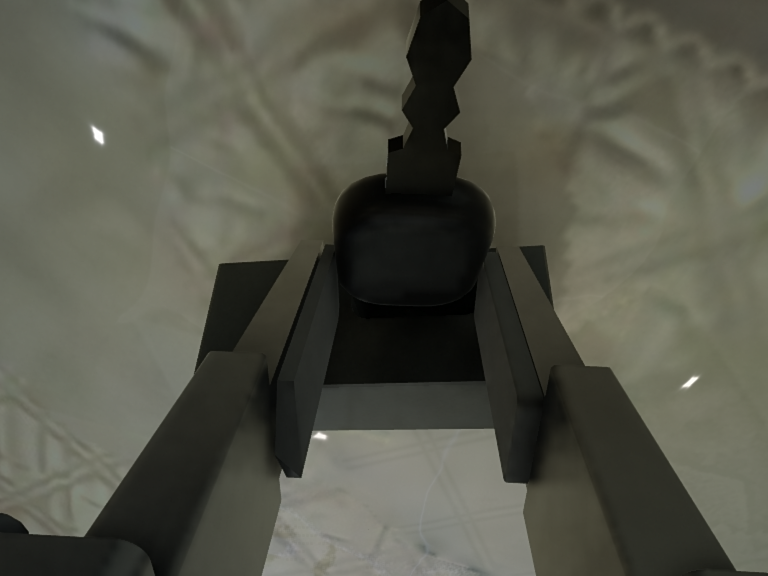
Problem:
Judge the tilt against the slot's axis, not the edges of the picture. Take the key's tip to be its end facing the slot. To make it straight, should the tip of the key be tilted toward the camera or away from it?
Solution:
The tip should be tilted 7° toward the camera.

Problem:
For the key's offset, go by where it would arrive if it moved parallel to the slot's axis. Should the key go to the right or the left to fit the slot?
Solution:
It should go to the right.

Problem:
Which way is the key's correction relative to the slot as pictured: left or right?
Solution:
Right

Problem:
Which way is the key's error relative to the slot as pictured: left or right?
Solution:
Left

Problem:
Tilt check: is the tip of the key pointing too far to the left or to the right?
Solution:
left
